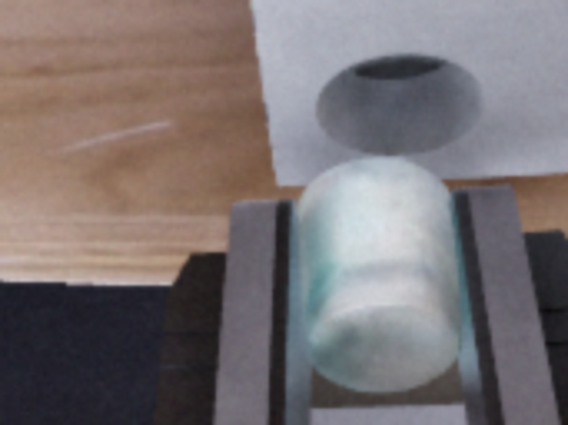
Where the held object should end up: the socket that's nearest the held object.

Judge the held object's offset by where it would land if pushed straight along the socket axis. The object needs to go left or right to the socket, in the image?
Right
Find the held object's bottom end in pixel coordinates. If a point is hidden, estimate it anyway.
(375, 215)
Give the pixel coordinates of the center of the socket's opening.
(400, 108)
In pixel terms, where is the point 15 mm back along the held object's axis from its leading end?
(382, 315)
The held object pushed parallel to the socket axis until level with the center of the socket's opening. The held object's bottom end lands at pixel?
(371, 148)
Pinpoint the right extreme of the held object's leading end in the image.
(453, 209)
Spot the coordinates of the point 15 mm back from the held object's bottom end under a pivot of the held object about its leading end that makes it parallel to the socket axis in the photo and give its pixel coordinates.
(382, 332)
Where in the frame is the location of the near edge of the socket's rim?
(397, 54)
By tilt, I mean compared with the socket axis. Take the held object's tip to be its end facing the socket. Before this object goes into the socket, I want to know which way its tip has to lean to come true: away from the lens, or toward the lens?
Toward the lens
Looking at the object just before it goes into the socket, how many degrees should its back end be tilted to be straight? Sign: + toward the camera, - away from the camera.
-14°
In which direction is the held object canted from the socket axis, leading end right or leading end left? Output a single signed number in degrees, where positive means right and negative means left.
-1
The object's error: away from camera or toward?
Away from the camera.
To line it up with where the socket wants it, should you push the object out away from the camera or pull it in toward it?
Pull in
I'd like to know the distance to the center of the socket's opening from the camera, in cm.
11.5 cm
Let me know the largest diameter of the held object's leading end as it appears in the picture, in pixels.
157 px
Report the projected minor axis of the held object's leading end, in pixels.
109 px
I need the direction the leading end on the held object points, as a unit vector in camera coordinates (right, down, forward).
[-0.08, -0.61, 0.79]
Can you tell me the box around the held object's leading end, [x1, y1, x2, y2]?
[296, 157, 453, 267]
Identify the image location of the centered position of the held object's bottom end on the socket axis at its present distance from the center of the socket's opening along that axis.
(406, 177)
